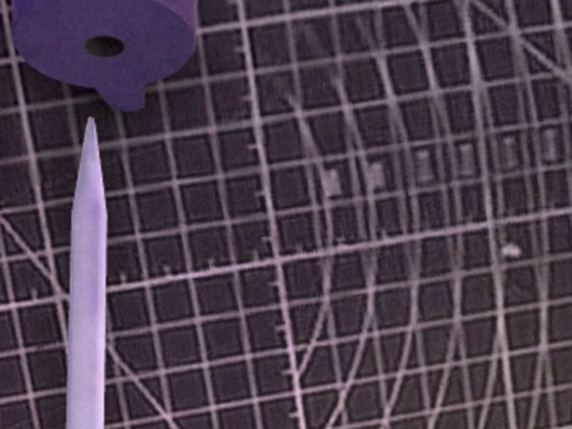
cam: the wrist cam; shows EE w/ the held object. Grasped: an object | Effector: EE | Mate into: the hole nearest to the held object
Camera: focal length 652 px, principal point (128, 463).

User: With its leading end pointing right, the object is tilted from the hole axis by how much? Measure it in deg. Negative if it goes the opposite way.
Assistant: 1

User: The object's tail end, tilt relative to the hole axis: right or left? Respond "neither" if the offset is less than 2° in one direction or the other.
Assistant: neither

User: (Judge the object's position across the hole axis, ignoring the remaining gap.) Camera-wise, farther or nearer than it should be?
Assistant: Farther

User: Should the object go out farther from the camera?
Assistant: No

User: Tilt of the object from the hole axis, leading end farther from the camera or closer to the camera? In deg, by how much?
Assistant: 14° farther

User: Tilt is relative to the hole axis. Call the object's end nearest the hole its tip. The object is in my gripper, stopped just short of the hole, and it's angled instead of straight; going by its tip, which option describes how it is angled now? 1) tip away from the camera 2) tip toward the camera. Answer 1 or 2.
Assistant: 1

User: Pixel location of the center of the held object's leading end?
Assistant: (91, 118)

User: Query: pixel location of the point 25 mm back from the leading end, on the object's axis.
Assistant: (88, 247)

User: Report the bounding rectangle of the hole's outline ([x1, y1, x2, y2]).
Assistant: [85, 36, 124, 56]

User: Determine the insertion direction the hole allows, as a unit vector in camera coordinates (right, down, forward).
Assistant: [0.01, -0.99, -0.10]

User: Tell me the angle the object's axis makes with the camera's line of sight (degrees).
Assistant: 54

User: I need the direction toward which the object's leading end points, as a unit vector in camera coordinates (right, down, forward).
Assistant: [0.01, -0.99, 0.15]

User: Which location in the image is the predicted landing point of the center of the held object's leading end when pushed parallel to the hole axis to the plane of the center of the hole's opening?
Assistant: (91, 58)

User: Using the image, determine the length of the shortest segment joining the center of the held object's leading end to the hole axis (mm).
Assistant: 4.7

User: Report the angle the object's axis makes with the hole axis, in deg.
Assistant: 14
